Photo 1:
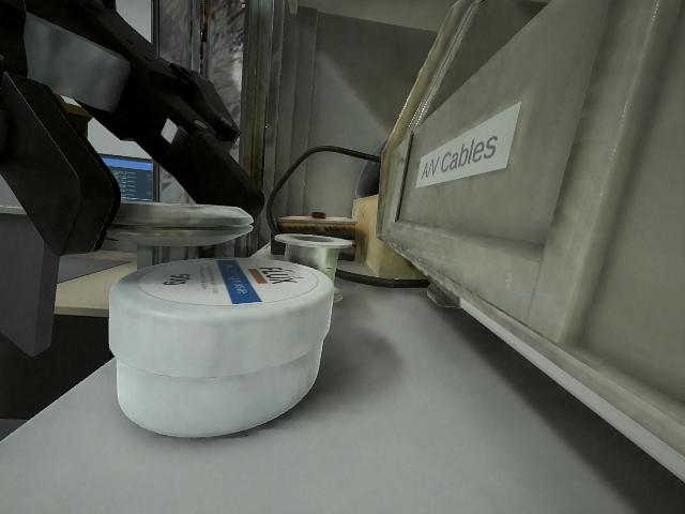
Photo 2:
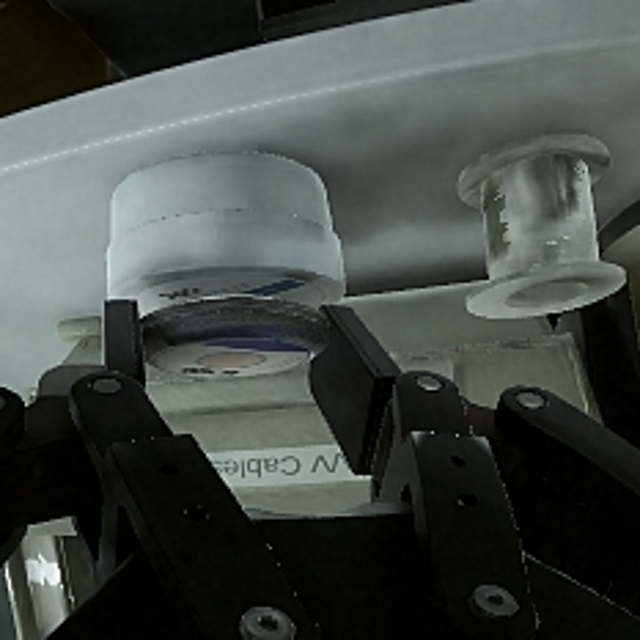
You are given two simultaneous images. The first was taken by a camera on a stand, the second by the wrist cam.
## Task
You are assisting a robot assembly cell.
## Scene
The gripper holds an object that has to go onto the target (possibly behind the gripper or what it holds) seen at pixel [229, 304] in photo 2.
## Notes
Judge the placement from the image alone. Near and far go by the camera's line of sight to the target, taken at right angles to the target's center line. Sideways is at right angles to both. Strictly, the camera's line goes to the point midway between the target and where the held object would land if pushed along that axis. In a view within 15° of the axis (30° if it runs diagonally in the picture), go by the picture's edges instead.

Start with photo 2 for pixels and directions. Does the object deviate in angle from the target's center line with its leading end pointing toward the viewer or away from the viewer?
Away

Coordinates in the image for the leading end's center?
(229,312)

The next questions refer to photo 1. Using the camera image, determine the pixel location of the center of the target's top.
(239,275)

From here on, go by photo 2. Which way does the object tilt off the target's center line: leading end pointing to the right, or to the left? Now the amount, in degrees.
Right, 0.7°

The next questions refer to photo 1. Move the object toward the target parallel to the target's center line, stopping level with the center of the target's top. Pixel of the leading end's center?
(177,265)

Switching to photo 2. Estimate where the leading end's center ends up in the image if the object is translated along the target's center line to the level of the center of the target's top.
(227,279)

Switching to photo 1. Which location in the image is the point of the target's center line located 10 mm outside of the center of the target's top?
(240,240)

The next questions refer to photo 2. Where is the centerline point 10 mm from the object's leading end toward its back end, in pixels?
(230,357)

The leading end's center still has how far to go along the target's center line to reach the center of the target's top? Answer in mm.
8 mm

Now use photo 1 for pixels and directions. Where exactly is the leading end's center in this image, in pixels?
(178,240)

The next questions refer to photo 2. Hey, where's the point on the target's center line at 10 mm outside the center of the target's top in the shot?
(231,343)

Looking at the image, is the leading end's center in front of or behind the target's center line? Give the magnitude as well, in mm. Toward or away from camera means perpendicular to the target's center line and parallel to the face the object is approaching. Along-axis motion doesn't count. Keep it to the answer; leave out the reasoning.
In front, 21 mm

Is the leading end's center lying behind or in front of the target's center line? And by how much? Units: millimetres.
In front, 21 mm
